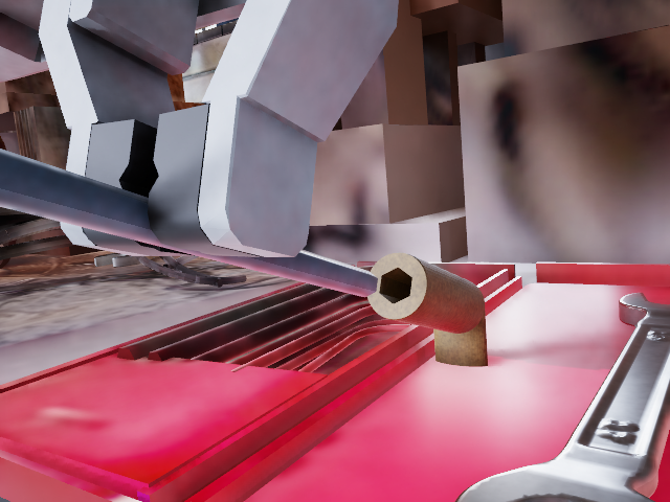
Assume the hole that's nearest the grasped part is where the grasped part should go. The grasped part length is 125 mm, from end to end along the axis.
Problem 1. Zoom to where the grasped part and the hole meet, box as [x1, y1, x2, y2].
[290, 190, 460, 360]
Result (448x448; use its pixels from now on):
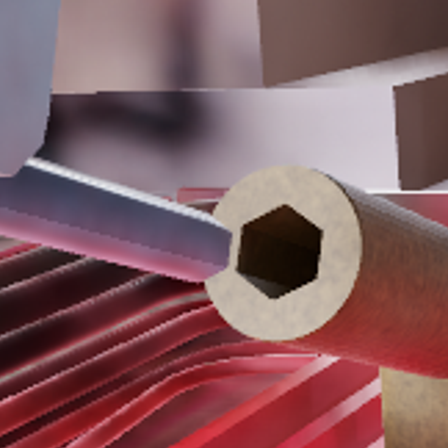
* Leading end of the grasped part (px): (203, 248)
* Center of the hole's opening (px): (278, 251)
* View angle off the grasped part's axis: 29 degrees
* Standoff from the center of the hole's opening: 13.9 mm
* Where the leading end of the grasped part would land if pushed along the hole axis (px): (274, 269)
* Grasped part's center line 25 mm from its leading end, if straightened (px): (38, 197)
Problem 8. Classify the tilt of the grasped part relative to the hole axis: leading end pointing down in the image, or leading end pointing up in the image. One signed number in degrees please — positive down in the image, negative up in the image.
0
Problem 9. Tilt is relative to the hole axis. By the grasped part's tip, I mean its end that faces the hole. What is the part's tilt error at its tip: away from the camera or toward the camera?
The tip is off by 2° away from the camera.
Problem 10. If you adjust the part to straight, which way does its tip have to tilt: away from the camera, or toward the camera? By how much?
Toward the camera, 2 degrees
